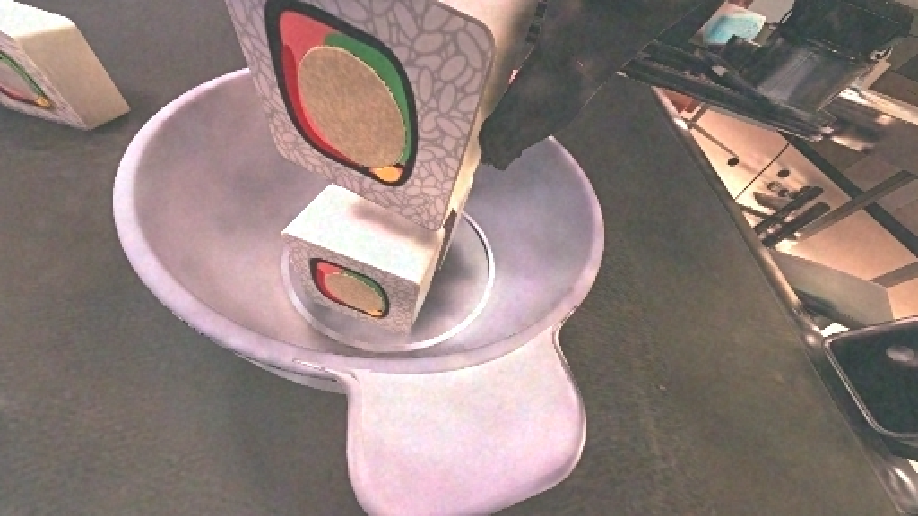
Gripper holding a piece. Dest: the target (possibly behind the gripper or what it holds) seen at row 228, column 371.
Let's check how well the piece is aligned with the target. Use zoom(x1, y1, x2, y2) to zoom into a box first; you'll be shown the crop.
zoom(120, 0, 600, 480)
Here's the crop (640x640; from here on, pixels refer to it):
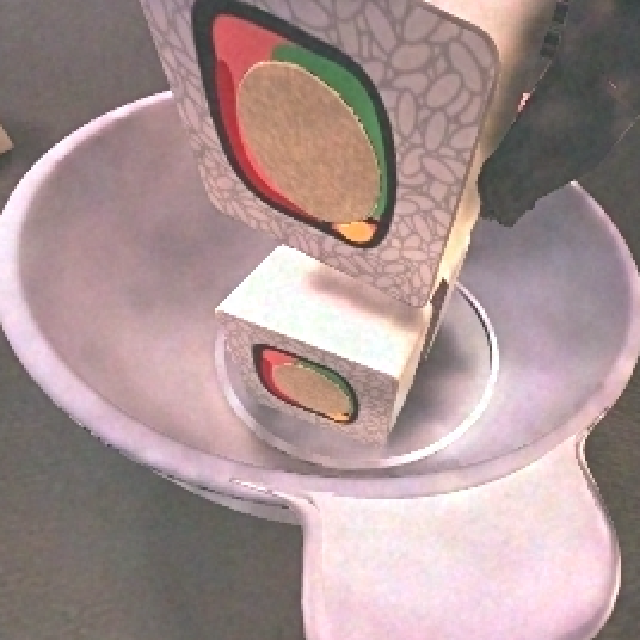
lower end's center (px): (372, 253)
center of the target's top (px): (334, 304)
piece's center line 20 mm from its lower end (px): (379, 175)
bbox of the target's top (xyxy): [215, 242, 433, 377]
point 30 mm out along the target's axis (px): (330, 159)
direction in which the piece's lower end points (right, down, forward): [-0.24, 0.50, 0.83]
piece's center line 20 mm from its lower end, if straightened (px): (379, 168)
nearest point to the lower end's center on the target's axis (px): (334, 297)
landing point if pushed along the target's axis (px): (371, 260)
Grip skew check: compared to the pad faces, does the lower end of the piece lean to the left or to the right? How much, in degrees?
right, 1°
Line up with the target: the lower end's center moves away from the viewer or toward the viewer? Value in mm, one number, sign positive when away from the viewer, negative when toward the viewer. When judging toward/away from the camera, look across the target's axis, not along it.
-13.9
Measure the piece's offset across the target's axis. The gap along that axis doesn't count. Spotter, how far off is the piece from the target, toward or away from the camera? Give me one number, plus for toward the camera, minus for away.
-13.9 mm
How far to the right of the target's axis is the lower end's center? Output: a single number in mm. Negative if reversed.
7.4
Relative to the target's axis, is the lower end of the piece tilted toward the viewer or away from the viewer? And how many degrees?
away, 6°
